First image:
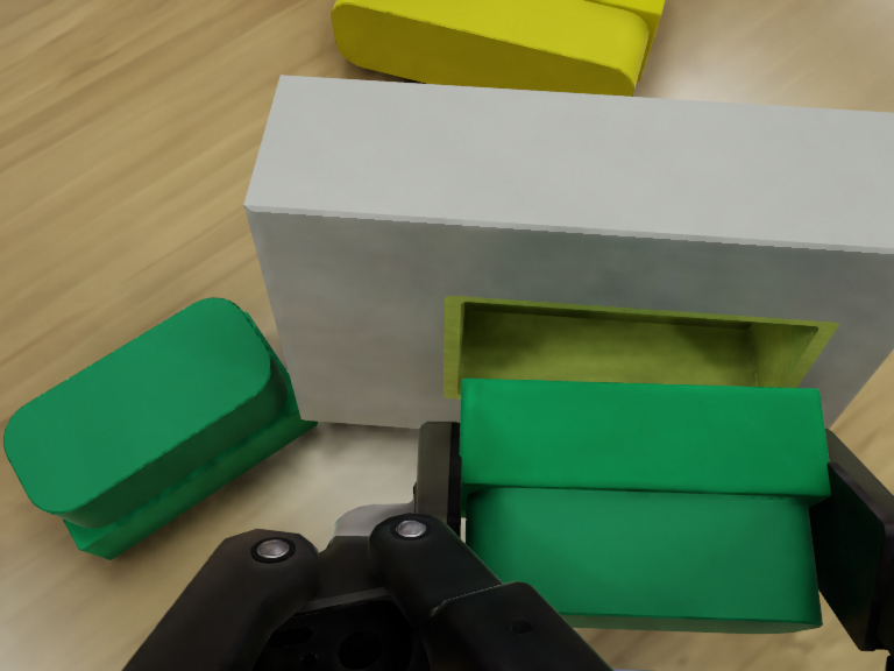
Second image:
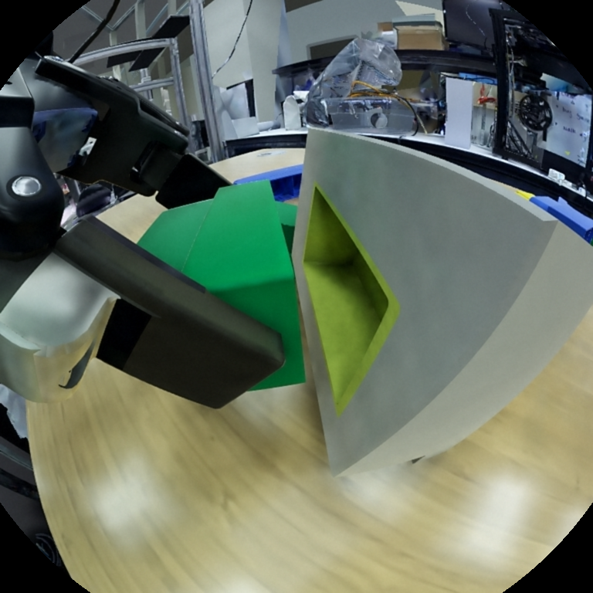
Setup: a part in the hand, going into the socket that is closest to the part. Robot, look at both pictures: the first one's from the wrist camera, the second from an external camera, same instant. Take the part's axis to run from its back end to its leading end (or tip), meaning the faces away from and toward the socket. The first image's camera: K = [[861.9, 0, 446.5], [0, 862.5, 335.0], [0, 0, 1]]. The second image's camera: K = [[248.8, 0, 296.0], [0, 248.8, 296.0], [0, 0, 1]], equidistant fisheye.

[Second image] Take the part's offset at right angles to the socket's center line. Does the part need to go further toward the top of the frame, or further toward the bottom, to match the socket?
Further toward the bottom
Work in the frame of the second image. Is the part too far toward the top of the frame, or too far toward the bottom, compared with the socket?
Too far toward the top
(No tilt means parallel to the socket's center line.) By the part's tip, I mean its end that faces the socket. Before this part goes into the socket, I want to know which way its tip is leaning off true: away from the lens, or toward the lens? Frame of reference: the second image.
Toward the lens
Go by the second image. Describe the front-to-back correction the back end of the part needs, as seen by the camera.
Leaning toward the camera
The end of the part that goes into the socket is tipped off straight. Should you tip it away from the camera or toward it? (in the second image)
away
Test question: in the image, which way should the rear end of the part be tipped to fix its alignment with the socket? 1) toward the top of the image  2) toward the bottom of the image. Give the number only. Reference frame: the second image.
1
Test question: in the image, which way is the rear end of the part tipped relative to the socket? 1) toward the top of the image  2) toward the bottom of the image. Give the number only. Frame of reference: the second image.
2
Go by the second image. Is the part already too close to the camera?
Yes
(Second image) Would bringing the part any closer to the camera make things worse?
Yes
